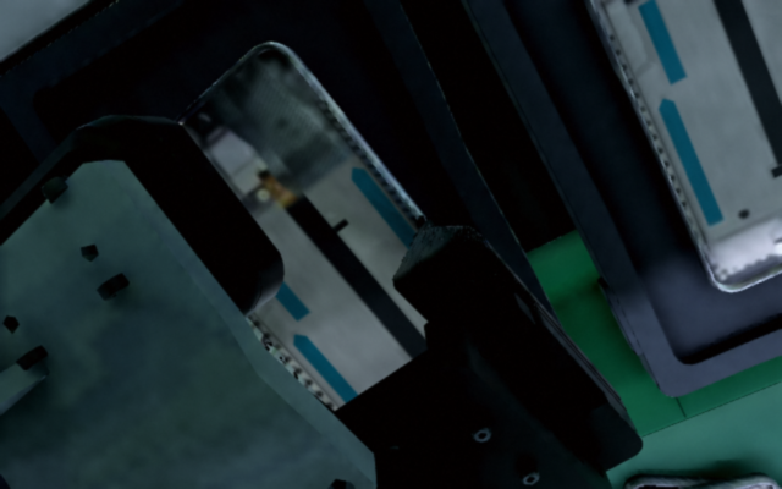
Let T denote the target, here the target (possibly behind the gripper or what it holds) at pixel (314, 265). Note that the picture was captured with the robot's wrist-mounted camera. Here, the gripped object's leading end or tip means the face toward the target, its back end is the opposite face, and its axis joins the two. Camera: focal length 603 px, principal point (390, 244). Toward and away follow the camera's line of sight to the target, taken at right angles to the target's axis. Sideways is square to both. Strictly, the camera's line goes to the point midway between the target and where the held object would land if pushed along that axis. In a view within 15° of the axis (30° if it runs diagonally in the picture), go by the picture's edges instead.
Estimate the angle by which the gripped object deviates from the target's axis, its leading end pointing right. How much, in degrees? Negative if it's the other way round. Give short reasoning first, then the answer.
Leading end at (354, 294)
10 mm back along its center line: (350, 306)
If it were straight, that would be at (351, 304)
The difference has a component of 0.1 px left
At about 2.93 px/mm, that's 0.1 / 2.93 = 0.0 mm
Its back end leans asin(0.0 / 10) = 0° that way
Answer: 0
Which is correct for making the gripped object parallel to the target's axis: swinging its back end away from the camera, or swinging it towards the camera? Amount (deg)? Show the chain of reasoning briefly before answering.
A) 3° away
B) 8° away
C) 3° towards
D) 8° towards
If it were straight, the gripped object would be seen about 22° from end-on
It's seen about 25° from end-on
Its back end leans 25 - 22 = 3° away from the camera, so its leading end points towards the camera
Answer: C
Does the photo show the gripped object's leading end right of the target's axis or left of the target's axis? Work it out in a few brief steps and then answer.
Leading end at (354, 294), target at (314, 265)
Gap along the axis ≈ 38.7 mm
Pushed straight in, it lands at (366, 261)
Its miss has a component of 45.8 px right
Scale that way ≈ 2.39 px/mm
Offset = 45.8 / 2.39 = 19.2 mm
Answer: Right
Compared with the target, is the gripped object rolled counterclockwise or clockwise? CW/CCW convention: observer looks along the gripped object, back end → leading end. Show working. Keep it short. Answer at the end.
Across its leading end, its midline runs from (195, 106) to (492, 456)
Matched to the target, that would run from (228, 81) to (460, 471)
So it's rolled about 10° counterclockwise
Answer: Counterclockwise
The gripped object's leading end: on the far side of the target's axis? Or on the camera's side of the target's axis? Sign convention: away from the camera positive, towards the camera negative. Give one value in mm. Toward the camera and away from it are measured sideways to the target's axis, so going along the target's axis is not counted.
-11.8
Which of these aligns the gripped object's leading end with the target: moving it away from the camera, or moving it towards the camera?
Away
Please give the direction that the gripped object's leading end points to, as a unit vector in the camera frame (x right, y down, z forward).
[0.10, -0.32, 0.94]
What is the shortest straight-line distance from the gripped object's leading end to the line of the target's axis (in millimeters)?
22.5
